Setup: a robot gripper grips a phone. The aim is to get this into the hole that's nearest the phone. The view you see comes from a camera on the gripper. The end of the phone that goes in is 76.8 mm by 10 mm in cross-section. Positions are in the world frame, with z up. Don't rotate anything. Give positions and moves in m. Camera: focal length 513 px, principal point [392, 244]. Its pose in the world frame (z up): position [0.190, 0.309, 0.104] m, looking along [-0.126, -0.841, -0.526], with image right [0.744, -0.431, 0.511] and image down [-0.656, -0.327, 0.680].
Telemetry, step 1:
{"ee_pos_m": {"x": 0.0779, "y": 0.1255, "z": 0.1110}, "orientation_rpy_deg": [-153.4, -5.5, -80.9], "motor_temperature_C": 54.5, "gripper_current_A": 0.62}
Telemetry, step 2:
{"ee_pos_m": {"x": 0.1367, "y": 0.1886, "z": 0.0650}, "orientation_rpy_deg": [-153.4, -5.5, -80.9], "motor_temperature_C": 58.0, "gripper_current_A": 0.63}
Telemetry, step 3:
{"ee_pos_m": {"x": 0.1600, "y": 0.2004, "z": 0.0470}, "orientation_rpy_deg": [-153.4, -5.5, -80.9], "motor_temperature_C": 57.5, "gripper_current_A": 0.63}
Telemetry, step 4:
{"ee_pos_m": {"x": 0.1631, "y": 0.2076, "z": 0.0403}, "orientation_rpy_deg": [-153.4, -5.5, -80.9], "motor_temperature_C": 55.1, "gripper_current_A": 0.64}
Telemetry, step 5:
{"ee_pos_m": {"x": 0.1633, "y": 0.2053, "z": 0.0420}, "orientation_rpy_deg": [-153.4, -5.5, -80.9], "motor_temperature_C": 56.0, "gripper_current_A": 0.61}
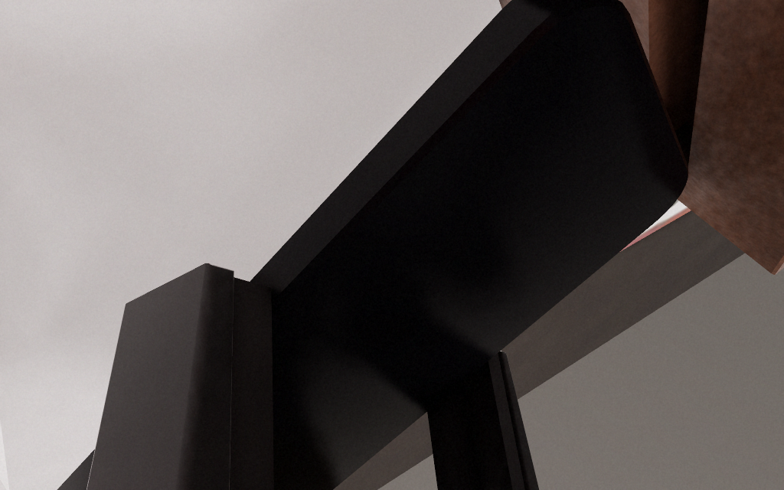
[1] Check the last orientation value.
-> [-153.4, -5.5, -80.9]
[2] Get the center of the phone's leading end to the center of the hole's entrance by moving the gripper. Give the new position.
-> {"x": 0.1694, "y": 0.2036, "z": 0.0409}
